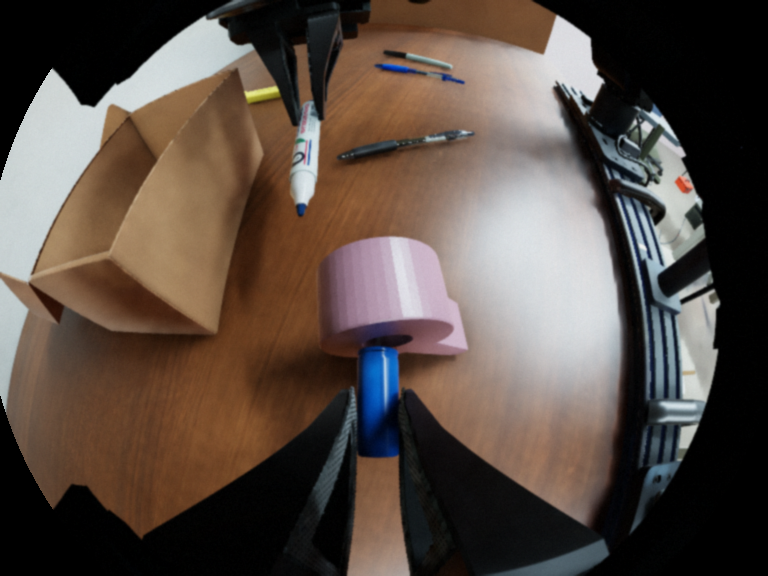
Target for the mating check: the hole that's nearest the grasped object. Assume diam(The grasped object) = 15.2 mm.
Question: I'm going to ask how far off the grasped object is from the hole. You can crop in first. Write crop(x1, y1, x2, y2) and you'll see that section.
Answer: crop(290, 250, 470, 430)
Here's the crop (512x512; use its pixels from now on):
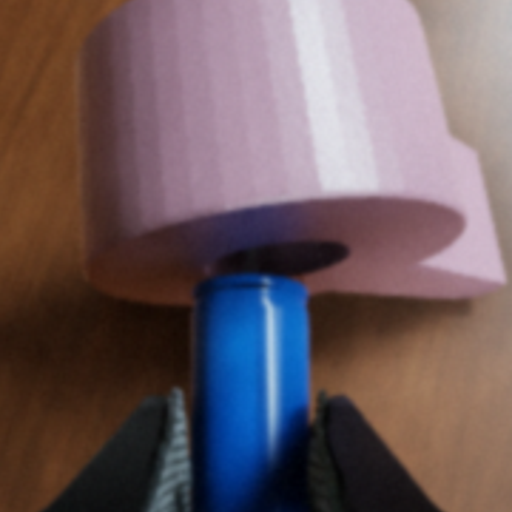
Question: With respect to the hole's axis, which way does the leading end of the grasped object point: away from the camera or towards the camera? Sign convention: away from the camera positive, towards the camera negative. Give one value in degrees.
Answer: 5
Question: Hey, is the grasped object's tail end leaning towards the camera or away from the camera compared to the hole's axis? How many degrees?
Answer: towards, 5 degrees
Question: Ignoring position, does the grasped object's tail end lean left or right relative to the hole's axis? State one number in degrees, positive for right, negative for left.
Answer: -7
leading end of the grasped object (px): [249, 291]
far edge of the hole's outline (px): [279, 279]
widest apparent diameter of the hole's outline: 148 px
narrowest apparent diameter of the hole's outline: 36 px
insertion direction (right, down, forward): [-0.13, -0.89, 0.43]
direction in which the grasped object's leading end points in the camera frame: [-0.01, -0.87, 0.50]
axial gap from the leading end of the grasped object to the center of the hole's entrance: 4 mm
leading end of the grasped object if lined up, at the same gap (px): [282, 291]
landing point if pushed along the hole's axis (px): [245, 262]
